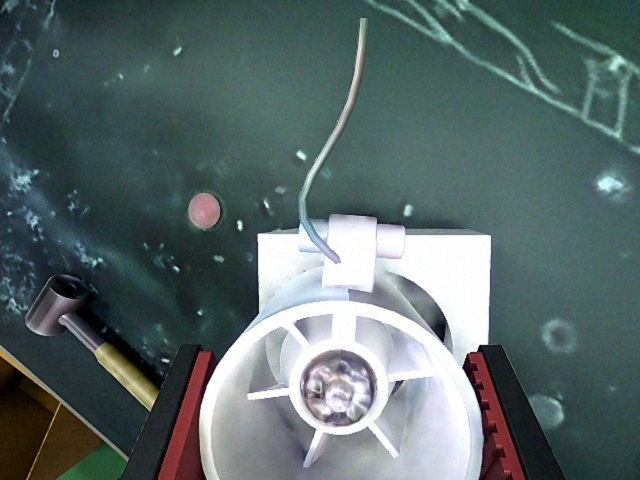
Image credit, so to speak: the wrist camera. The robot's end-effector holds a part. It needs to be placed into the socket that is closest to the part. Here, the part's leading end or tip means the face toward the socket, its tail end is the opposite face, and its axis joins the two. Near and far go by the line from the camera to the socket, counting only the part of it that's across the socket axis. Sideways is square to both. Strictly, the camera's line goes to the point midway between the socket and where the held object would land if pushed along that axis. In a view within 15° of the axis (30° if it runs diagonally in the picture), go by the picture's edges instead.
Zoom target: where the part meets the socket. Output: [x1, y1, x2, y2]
[190, 160, 510, 480]
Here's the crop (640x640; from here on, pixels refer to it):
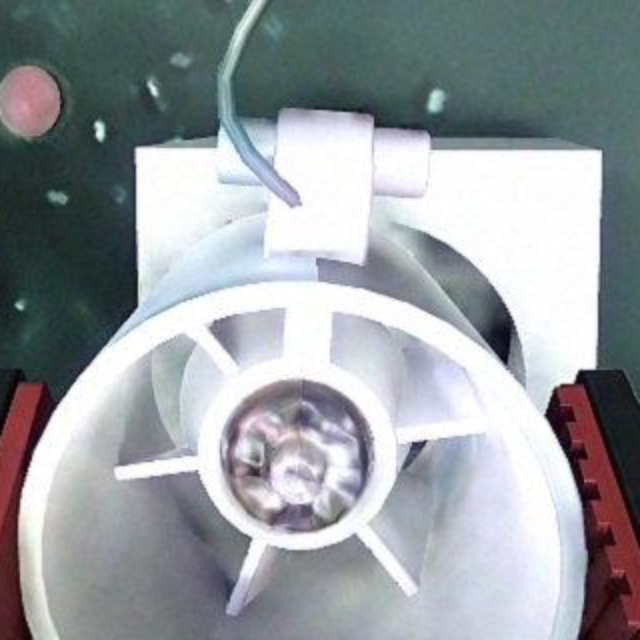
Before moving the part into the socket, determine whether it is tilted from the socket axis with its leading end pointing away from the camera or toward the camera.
Away
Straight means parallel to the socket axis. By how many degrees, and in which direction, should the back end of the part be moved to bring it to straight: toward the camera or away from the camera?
3.9°, away from the camera
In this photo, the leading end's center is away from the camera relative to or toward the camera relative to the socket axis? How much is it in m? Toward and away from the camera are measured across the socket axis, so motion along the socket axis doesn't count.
Toward, 0.0001 m
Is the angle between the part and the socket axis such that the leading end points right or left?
Left
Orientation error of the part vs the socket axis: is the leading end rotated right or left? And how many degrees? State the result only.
Left, 9.8 degrees
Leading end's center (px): [297, 369]
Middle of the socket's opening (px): [363, 370]
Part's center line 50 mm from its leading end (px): [296, 535]
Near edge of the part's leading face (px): [355, 219]
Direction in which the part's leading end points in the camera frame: [0.05, -0.07, 1.00]
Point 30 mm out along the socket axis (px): [343, 441]
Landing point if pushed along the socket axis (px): [309, 346]
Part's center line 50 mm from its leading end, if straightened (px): [211, 529]
